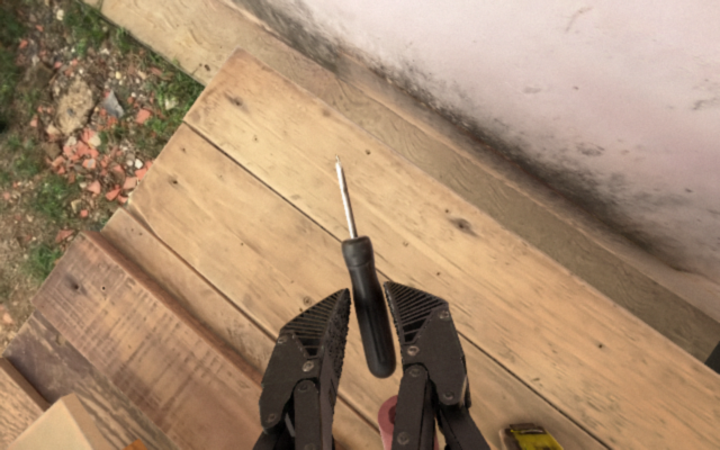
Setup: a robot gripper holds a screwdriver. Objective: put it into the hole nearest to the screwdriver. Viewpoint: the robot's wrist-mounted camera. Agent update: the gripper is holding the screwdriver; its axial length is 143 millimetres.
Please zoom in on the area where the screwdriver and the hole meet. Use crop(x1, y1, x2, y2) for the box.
crop(270, 250, 470, 450)
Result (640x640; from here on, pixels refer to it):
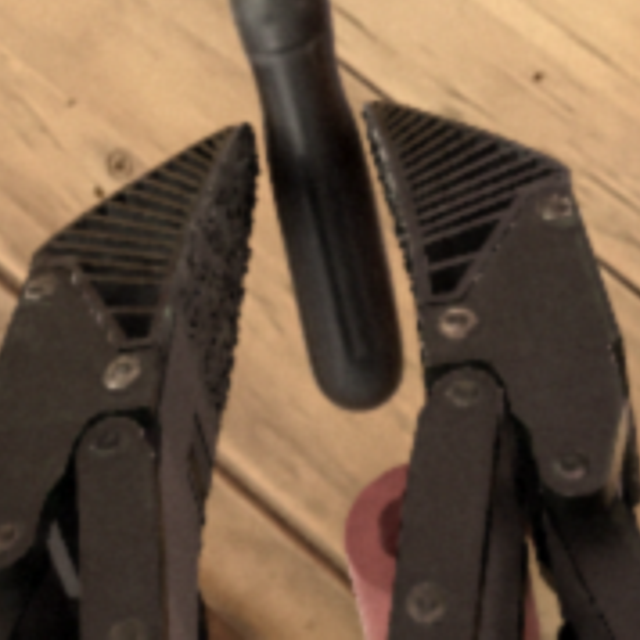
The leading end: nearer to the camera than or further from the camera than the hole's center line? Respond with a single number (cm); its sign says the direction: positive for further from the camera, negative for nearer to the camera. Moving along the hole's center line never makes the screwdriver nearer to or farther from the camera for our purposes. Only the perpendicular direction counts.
0.09
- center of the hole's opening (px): (430, 523)
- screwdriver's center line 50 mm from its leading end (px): (315, 162)
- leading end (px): (366, 404)
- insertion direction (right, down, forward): [0.21, 0.95, 0.23]
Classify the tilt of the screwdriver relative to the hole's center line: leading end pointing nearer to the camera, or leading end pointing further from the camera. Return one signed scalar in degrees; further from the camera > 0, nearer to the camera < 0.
-9
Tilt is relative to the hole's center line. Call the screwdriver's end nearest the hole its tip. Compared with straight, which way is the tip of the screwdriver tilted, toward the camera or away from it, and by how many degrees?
Toward the camera, 9°
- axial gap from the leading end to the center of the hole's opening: 3.01 cm
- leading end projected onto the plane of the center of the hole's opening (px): (394, 528)
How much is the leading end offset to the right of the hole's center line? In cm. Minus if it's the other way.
-0.73
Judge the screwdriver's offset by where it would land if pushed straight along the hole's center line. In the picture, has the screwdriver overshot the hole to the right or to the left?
It has overshot to the left.
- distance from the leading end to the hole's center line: 0.74 cm
